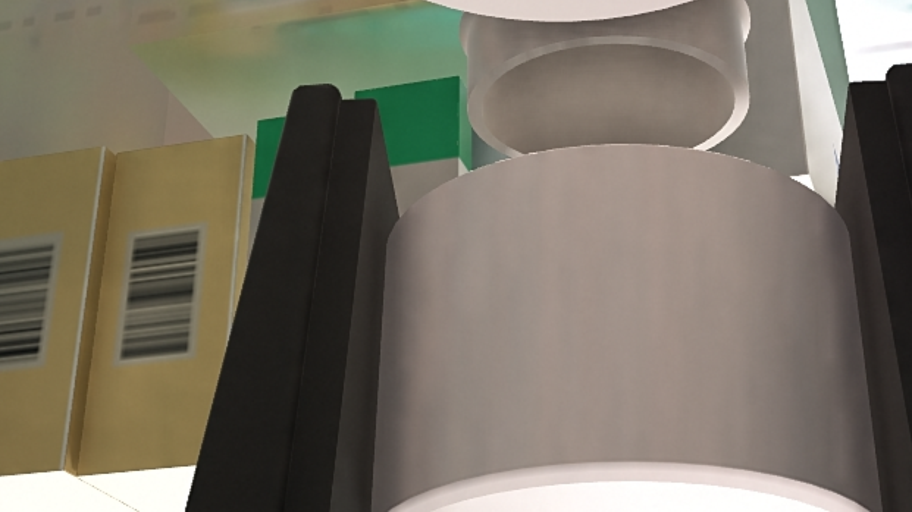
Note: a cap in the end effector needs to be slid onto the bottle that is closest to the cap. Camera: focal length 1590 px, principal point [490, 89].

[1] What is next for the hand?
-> Swing the cap's tail end 4° away from the camera, pivoting on its leading end. Then guide it straight on.
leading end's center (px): [616, 260]
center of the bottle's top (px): [607, 109]
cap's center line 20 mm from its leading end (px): [622, 482]
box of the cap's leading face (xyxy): [386, 141, 849, 354]
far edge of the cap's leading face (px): [620, 354]
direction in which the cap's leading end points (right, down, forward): [0.02, -0.84, 0.55]
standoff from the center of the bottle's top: 15.3 mm
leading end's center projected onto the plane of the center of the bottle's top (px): [608, 108]
